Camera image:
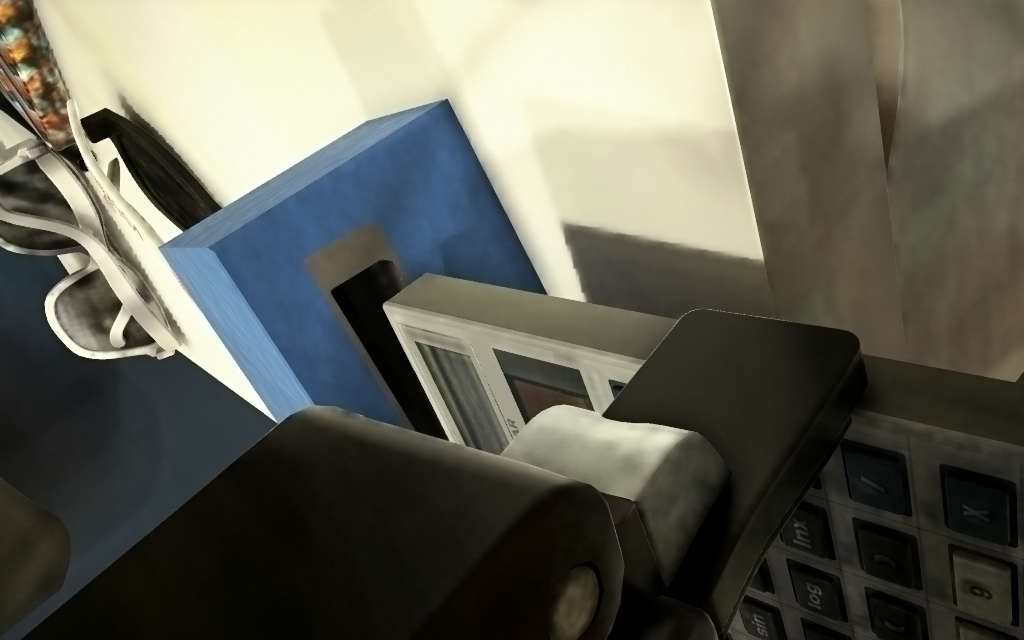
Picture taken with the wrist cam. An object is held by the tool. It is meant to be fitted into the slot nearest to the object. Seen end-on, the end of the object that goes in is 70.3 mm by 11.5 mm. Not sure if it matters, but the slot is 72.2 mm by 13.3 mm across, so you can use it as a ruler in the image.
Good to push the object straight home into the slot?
Not yet. Swing the object's rear end 15° to the near side, pivoting on its leading end. Then guide it straight in.
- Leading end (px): (474, 435)
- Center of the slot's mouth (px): (450, 425)
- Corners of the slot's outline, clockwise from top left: (329, 291), (386, 251), (551, 537), (507, 580)
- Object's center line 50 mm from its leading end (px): (707, 516)
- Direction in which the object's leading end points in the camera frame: [-0.73, -0.16, 0.67]
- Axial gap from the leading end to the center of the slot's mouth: 9.6 mm
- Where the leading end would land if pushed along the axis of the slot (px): (449, 426)
